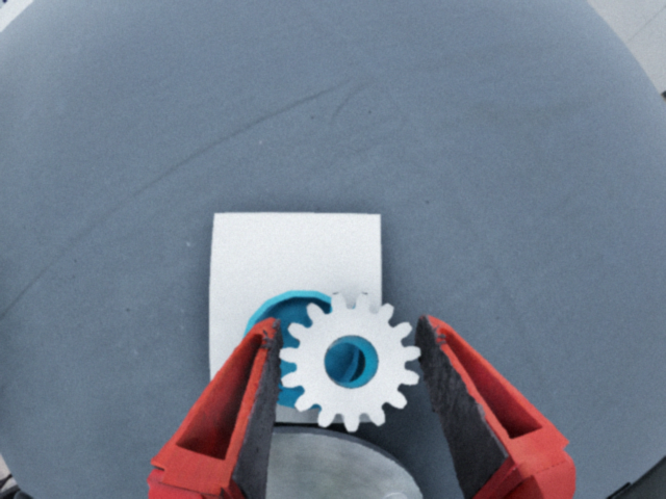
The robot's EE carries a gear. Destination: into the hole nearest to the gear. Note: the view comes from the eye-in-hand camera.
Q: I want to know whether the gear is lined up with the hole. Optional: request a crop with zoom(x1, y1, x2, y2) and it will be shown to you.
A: zoom(200, 190, 490, 480)
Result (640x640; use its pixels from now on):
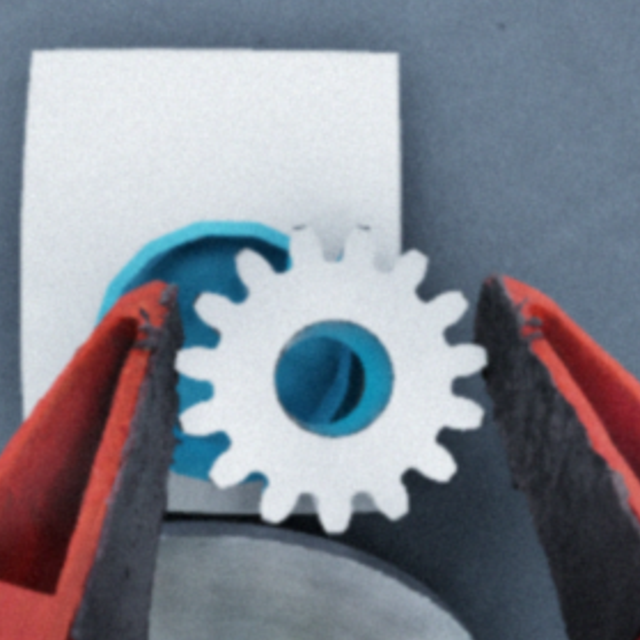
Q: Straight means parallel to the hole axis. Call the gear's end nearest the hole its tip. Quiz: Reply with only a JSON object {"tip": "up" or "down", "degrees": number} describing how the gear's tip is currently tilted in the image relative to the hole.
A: {"tip": "down", "degrees": 14}
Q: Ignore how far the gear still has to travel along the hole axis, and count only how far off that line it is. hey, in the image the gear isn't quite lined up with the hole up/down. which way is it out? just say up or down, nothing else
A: down
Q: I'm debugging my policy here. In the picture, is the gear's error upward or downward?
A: Downward
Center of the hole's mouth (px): (227, 357)
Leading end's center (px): (320, 380)
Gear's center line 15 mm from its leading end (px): (327, 379)
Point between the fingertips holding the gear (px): (324, 334)
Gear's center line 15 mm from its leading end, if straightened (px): (328, 403)
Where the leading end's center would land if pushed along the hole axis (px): (316, 369)
